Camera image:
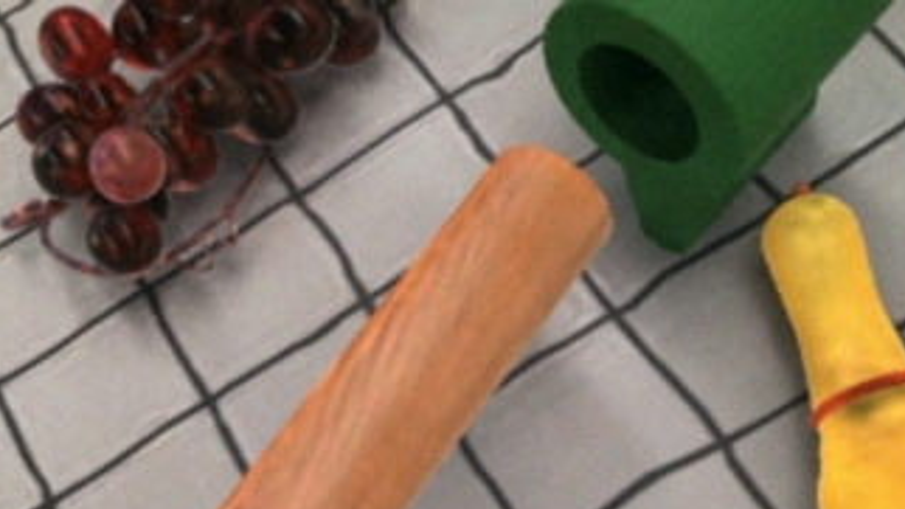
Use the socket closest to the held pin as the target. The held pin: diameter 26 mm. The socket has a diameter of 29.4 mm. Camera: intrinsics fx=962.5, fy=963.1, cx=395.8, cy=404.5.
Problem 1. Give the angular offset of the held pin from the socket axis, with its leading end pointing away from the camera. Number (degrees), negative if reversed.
8
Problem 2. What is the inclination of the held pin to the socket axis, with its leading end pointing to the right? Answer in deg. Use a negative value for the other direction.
-5
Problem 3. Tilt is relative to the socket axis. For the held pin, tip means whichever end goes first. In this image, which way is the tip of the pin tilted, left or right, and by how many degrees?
Left, 5 degrees
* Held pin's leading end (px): (555, 193)
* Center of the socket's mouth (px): (636, 105)
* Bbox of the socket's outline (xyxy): [577, 43, 699, 162]
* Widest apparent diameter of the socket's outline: 151 px
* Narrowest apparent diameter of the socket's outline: 79 px
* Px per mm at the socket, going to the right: 5.1
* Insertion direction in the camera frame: [0.67, -0.73, 0.13]
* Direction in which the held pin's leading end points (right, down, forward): [0.59, -0.77, 0.26]
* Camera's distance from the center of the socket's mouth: 20.2 cm
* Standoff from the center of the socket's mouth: 24.6 mm
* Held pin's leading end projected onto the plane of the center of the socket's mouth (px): (636, 105)
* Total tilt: 9°
